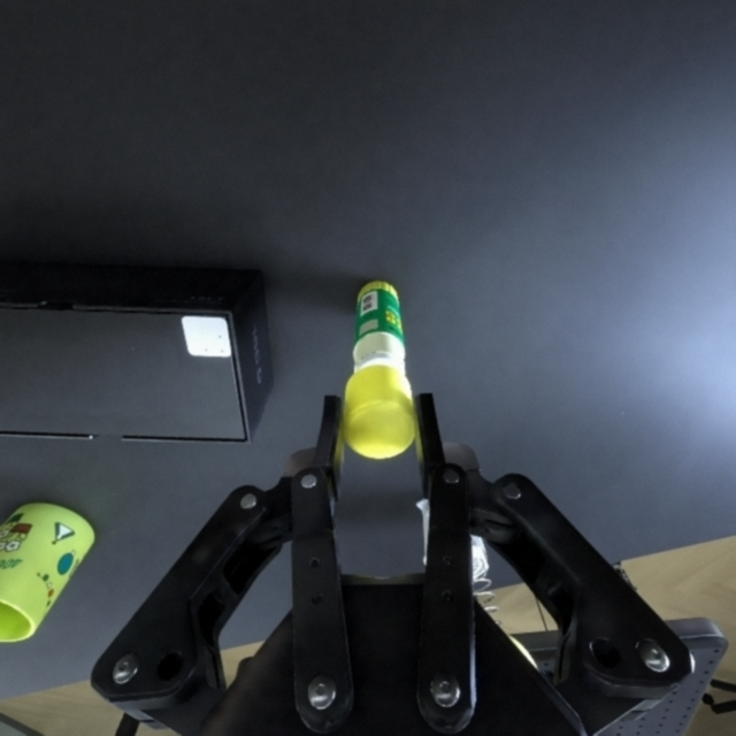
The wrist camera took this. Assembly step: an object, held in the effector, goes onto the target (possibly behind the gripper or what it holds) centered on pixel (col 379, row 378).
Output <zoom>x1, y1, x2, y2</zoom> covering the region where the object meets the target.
<zoom>320, 300, 490, 470</zoom>
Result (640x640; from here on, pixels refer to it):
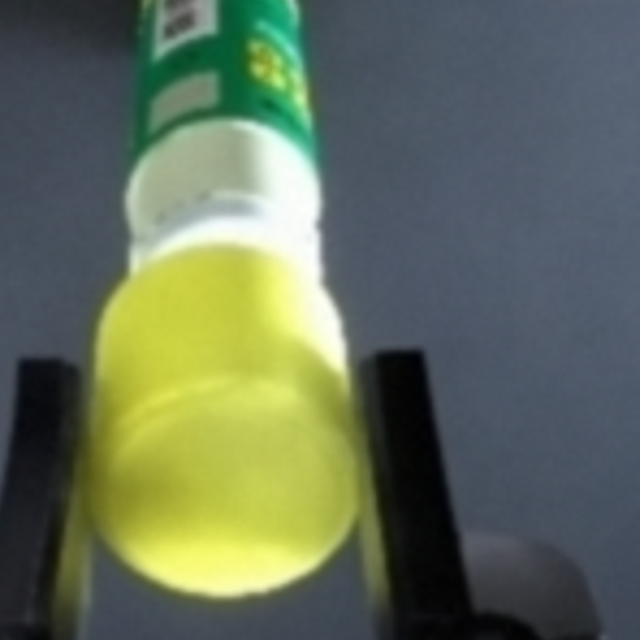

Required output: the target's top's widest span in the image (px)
181 px

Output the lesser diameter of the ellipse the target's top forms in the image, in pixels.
151 px

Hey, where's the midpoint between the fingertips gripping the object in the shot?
(222, 422)

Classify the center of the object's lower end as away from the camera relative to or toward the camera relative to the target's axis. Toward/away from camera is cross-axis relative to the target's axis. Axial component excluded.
toward

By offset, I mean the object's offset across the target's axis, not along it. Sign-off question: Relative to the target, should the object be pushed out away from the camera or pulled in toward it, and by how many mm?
Out away from the camera, 4.4 mm

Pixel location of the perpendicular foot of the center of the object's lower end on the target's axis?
(228, 376)

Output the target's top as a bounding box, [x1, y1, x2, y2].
[136, 216, 316, 367]

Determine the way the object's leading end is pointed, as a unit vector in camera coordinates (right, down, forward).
[0.00, -0.51, 0.86]

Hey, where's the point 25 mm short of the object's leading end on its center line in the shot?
(224, 473)

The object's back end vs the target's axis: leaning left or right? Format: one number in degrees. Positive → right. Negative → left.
1

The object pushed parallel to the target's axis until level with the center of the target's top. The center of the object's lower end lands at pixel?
(218, 267)

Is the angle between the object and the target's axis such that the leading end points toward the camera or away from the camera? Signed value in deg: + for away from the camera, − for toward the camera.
1

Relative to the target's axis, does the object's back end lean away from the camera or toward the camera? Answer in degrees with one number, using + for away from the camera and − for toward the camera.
-1

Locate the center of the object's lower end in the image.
(219, 348)

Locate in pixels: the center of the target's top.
(225, 294)
